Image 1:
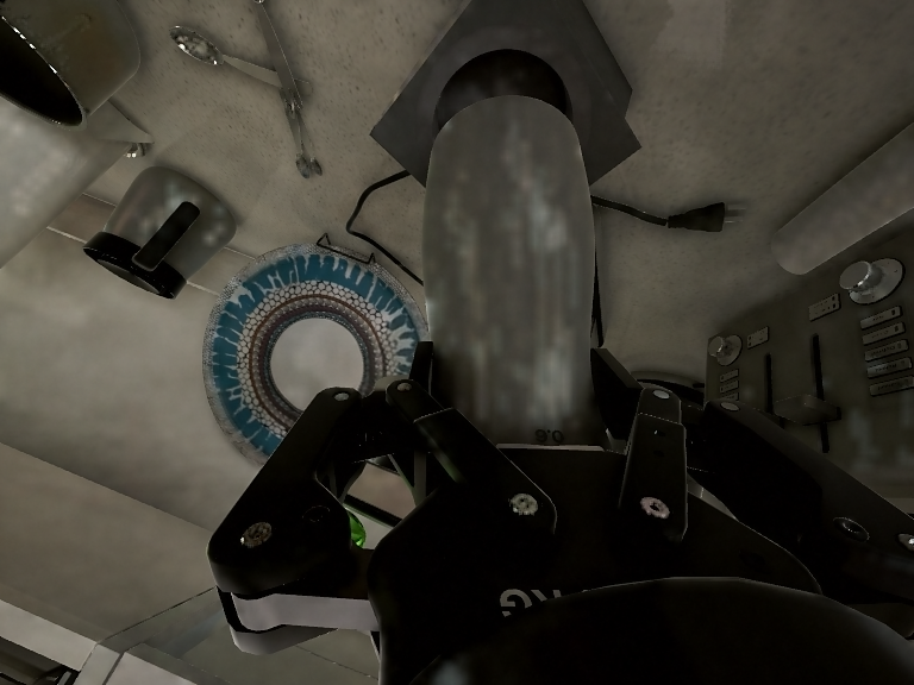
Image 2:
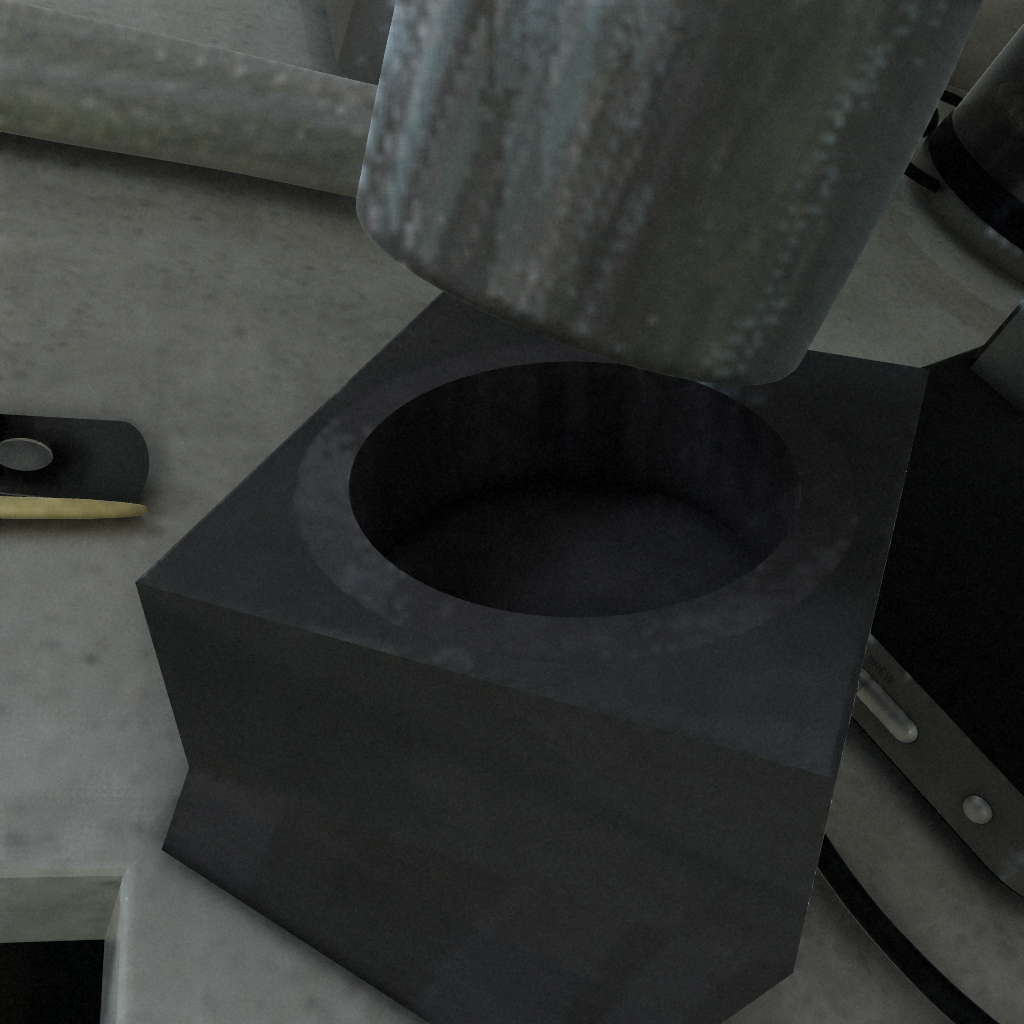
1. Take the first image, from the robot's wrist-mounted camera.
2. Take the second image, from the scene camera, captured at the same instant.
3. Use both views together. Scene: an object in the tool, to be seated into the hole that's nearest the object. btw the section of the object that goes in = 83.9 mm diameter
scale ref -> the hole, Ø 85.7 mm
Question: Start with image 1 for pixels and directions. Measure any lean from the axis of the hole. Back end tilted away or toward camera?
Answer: away

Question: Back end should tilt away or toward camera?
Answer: toward

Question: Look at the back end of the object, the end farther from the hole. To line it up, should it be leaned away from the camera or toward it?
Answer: Toward it
